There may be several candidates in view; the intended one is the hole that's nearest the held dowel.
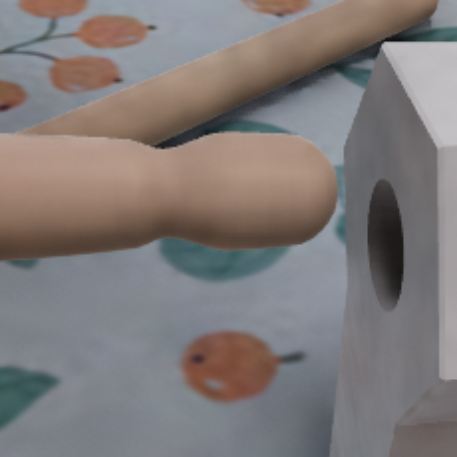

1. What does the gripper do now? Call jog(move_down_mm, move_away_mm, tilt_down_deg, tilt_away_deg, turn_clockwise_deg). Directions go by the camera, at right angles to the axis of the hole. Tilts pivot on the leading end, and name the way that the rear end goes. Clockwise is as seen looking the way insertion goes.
jog(8.0, 5.6, 0, 2, 0)

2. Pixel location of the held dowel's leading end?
(337, 189)

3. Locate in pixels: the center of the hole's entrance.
(384, 245)

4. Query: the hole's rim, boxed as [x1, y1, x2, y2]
[367, 178, 403, 312]

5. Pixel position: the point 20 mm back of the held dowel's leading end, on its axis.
(186, 193)

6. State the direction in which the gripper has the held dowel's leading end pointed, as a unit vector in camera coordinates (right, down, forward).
[0.96, -0.06, 0.27]

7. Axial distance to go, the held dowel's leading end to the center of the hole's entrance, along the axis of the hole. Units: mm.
8 mm

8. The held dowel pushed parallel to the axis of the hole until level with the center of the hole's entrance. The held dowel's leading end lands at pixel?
(393, 187)

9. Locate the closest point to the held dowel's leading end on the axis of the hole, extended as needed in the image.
(331, 248)
